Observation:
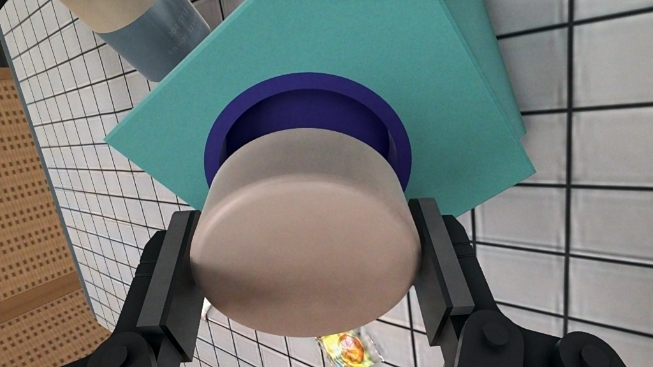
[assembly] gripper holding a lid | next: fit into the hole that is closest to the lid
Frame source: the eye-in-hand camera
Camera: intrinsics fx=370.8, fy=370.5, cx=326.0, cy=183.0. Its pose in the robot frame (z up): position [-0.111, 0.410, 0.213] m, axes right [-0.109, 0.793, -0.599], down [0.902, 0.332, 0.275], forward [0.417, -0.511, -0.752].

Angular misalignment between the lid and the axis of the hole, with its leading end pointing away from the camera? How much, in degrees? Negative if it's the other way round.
-1
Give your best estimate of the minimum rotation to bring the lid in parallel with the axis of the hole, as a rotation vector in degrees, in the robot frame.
[0, -1, 1]
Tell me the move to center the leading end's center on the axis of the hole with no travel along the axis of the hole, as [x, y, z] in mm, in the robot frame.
[-1.2, 1.0, -0.6]
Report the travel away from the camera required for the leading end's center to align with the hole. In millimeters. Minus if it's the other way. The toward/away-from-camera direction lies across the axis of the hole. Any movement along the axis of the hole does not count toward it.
-1
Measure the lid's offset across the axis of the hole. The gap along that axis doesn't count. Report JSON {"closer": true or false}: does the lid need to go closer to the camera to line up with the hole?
{"closer": true}
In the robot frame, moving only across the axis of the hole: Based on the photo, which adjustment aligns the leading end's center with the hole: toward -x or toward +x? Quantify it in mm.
-x, 1 mm
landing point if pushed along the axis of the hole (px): [306, 176]
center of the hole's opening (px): [309, 174]
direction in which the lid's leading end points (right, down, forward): [-0.05, -0.58, 0.81]
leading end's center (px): [307, 213]
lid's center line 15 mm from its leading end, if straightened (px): [307, 245]
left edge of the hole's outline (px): [220, 176]
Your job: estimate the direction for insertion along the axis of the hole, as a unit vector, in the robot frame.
[-0.16, -0.65, -0.74]
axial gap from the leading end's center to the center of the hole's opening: 22 mm
